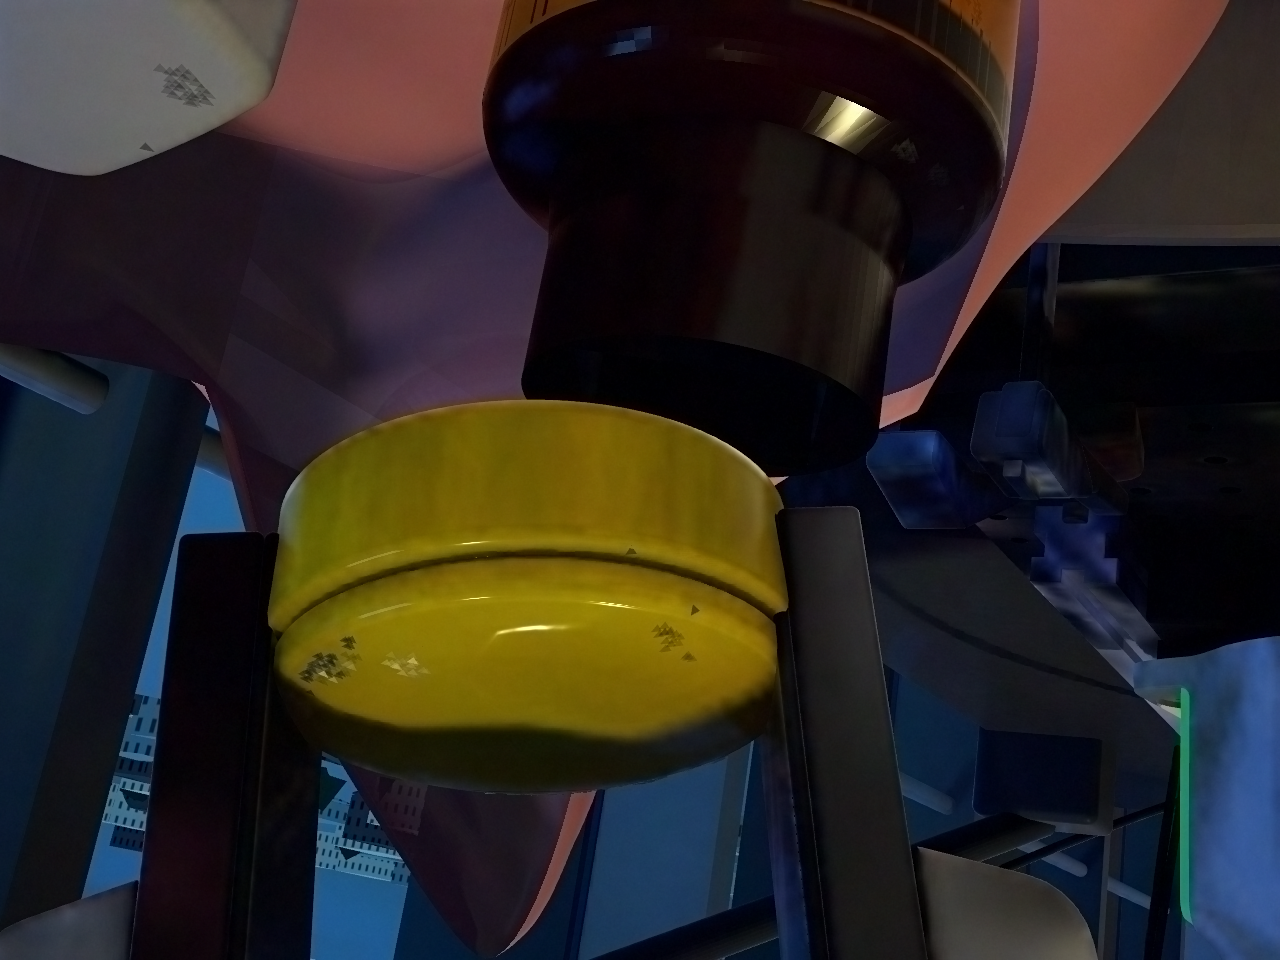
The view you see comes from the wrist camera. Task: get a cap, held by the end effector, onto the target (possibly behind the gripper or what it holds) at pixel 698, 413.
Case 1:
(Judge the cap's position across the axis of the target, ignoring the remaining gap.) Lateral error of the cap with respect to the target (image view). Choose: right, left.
Left
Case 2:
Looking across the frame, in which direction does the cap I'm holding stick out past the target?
To the left.
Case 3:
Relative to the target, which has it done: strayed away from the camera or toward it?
toward
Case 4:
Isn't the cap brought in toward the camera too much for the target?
Yes
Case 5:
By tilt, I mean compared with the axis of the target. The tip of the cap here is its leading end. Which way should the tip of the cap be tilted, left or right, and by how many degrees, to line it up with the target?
Right, 10 degrees
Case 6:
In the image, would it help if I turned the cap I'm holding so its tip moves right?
Yes
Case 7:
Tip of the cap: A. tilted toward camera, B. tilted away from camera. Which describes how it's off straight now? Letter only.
B
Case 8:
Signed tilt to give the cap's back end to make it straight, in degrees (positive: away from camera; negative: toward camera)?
+13°
